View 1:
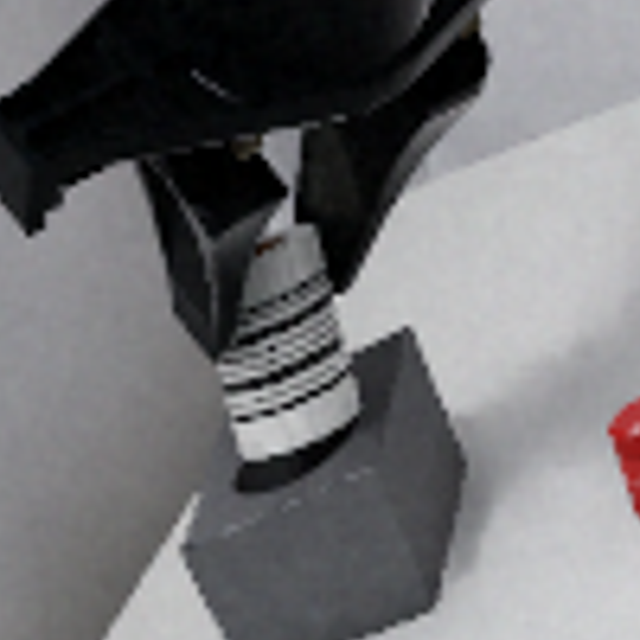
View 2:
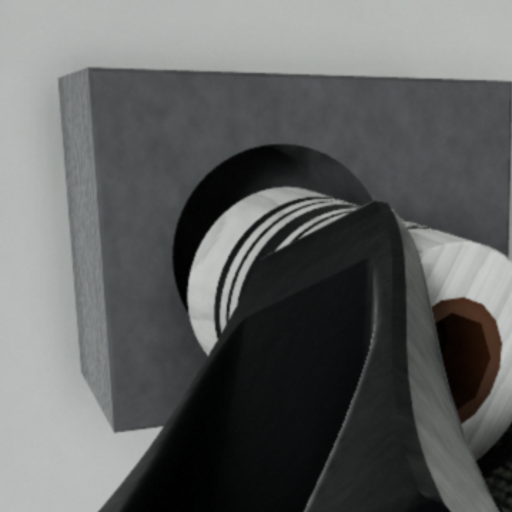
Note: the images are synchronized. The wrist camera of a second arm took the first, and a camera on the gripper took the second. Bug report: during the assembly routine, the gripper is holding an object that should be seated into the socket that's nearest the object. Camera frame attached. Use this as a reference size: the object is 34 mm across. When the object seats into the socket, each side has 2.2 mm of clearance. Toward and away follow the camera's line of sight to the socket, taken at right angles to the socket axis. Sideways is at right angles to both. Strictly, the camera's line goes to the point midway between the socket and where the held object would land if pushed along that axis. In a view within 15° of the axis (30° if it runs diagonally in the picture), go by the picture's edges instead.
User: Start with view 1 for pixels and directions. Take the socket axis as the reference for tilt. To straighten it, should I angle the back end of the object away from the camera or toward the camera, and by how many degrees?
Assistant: Toward the camera, 9 degrees
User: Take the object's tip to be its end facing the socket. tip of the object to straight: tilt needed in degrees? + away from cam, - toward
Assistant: +9°
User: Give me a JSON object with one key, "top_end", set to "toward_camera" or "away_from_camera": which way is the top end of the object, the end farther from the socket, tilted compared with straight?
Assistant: {"top_end": "away_from_camera"}
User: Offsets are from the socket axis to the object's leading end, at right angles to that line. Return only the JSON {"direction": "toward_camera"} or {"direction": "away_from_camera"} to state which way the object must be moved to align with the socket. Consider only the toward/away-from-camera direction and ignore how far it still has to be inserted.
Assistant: {"direction": "away_from_camera"}
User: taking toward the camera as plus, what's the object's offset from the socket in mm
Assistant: +3.7 mm
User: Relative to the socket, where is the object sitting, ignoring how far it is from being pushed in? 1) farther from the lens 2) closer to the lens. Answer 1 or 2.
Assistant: 2
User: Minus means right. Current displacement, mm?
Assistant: -3.3 mm
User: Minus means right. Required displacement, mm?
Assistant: 3.3 mm
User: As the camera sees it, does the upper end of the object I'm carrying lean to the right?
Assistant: Yes
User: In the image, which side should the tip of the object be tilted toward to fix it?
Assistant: Right
